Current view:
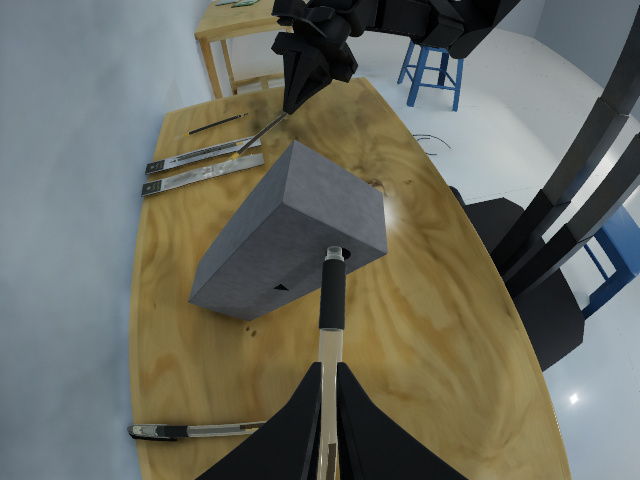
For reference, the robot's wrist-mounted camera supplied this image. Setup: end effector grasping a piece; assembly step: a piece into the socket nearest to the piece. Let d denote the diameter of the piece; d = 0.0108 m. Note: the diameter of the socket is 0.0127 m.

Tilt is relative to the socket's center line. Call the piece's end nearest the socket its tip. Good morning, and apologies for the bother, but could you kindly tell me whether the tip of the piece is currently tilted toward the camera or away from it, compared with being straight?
Toward

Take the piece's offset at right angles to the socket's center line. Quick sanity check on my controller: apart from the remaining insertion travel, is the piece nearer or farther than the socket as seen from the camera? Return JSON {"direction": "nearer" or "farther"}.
{"direction": "nearer"}

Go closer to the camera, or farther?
Farther.

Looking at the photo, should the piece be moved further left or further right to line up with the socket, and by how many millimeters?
Further right, 2 mm

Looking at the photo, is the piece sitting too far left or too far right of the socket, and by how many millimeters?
Too far left, 2 mm
